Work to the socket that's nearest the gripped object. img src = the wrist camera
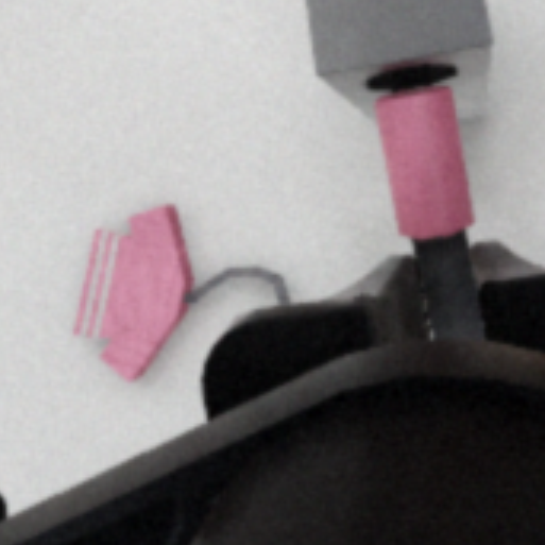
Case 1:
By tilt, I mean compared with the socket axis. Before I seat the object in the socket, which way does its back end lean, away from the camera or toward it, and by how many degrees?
Away from the camera, by 16 degrees.

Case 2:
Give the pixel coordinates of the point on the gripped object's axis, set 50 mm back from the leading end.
[448, 283]

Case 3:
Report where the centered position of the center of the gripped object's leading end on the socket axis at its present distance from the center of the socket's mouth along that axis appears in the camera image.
[413, 95]

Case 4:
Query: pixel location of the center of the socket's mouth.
[410, 78]

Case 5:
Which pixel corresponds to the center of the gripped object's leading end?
[412, 91]

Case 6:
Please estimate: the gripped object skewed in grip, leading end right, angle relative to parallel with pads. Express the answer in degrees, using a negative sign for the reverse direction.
-1

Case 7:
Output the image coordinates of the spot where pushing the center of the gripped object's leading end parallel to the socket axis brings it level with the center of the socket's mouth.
[410, 73]

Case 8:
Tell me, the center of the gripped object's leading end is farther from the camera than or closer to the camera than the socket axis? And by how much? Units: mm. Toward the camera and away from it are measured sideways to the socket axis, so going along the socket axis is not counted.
Hard to tell from this view: somewhere between 8 mm closer and 7 mm farther. A closer look or another angle would help.

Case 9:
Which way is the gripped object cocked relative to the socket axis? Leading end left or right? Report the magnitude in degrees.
Left, 1°

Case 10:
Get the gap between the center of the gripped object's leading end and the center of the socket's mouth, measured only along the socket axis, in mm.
4 mm

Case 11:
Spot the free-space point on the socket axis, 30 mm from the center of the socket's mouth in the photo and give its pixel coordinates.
[429, 195]

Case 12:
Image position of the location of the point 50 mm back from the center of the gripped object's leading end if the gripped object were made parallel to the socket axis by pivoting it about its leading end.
[446, 300]
